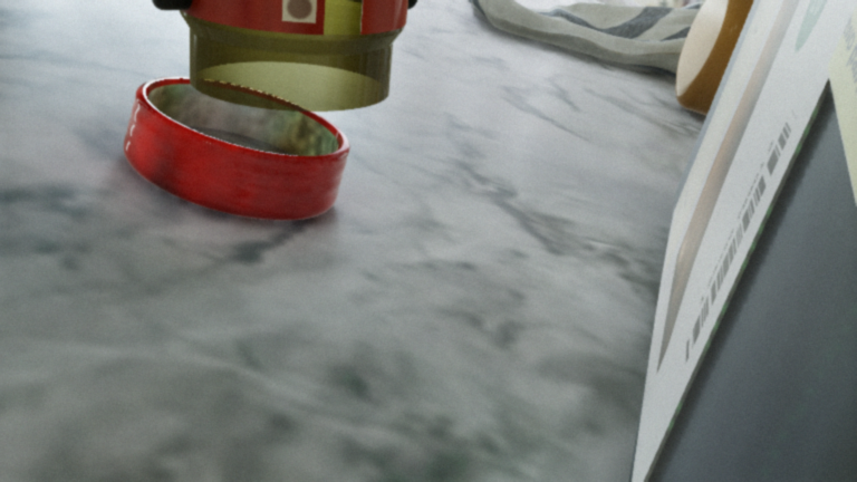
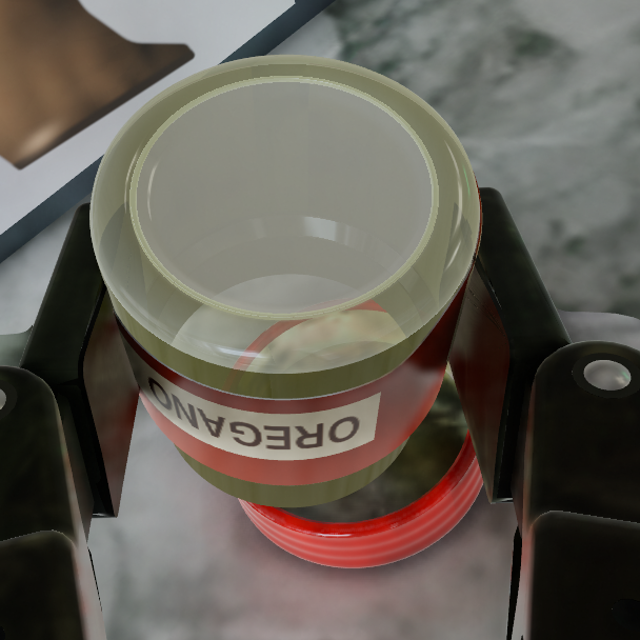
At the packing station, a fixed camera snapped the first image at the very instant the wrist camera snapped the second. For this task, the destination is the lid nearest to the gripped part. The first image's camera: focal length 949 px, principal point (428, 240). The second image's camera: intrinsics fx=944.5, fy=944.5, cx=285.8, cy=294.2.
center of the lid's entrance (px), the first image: (247, 115)
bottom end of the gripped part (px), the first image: (291, 85)
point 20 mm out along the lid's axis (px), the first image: (271, 19)
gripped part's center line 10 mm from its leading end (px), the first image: (293, 36)
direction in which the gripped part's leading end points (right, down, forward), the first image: [-0.10, 0.92, 0.38]
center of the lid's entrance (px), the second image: (346, 405)
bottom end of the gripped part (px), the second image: (289, 382)
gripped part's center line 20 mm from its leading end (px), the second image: (287, 316)
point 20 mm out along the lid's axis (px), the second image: (323, 334)
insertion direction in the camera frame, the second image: [0.21, 0.60, 0.77]
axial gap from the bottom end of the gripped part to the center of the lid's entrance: 7.8 mm
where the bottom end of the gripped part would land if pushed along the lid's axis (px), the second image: (300, 408)
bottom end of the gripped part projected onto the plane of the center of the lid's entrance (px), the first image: (281, 120)
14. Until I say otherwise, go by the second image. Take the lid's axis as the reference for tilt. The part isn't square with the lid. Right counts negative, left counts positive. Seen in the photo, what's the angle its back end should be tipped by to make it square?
9°
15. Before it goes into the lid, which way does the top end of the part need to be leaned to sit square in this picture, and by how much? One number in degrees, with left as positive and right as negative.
9°
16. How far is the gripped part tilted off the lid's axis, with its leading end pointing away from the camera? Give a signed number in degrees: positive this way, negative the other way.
+8
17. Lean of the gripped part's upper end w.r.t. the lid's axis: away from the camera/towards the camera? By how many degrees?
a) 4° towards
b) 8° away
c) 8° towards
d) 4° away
c
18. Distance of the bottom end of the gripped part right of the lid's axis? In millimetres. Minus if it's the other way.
-7.1
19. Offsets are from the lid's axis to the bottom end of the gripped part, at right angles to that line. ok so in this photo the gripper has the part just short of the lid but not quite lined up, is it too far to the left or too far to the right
too far to the left
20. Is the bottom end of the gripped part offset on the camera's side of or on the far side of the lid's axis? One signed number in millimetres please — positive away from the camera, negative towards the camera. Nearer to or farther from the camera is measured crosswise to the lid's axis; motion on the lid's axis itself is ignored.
+2.4
